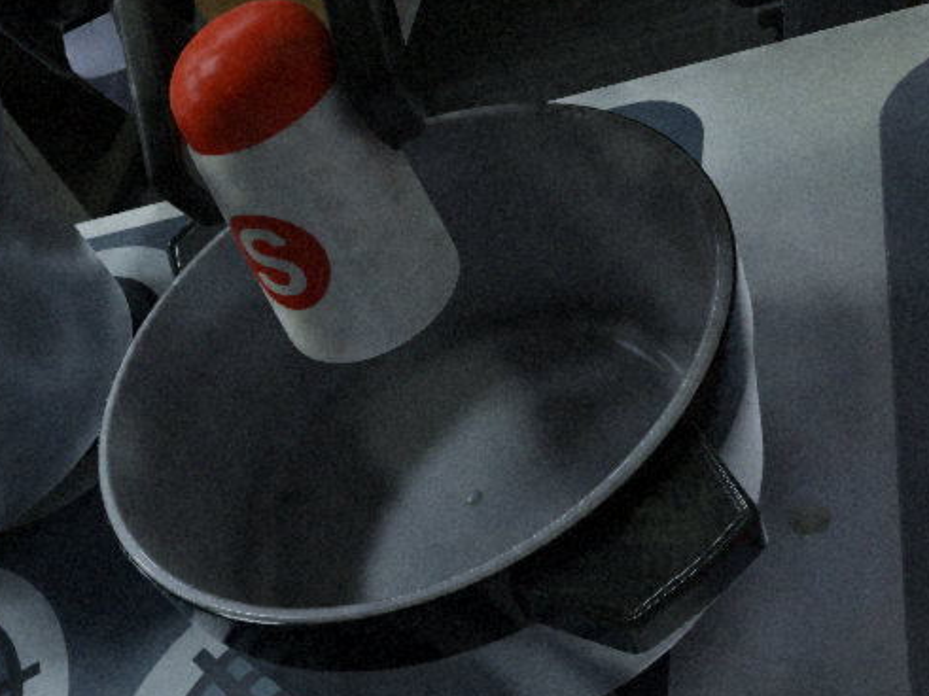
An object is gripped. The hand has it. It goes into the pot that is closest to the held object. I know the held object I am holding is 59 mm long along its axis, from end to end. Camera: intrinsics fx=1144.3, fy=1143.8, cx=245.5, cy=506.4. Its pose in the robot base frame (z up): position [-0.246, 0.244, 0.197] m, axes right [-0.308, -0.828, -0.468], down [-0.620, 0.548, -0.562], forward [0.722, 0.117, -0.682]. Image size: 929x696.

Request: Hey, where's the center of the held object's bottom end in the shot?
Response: (376, 301)

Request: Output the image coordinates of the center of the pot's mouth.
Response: (376, 331)

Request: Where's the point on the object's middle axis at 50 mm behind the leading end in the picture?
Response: (249, 73)

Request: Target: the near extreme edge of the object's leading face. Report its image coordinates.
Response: (403, 348)

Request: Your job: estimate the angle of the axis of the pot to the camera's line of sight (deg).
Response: 50°

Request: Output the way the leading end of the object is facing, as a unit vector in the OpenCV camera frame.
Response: [0.48, 0.61, 0.63]

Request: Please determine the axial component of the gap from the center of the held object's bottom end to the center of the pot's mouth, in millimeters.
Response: 2.2 mm

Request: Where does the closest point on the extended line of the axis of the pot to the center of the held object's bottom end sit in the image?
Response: (371, 323)

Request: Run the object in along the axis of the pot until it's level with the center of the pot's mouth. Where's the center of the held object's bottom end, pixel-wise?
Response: (380, 309)

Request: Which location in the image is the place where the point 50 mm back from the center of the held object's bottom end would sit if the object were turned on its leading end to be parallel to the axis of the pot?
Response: (251, 83)

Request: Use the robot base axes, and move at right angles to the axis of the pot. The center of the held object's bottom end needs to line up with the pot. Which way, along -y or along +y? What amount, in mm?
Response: +y, 3.1 mm

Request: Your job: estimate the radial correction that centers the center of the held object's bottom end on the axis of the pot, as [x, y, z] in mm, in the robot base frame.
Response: [-4.6, 3.1, 0.0]

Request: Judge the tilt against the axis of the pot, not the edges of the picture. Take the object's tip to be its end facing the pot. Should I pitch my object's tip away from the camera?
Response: Yes.

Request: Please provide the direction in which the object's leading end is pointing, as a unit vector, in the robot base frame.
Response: [-0.07, 0.02, -1.00]

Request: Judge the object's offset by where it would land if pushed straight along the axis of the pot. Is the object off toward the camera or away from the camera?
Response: away from the camera

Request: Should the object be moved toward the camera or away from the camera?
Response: toward the camera
